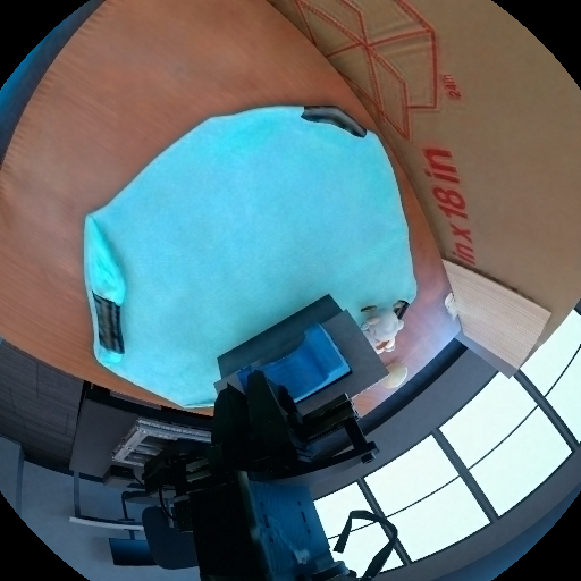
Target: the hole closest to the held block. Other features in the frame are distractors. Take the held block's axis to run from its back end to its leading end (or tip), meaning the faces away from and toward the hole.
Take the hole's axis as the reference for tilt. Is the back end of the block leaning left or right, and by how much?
Left, 6°

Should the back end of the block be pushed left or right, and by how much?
Right, 6°
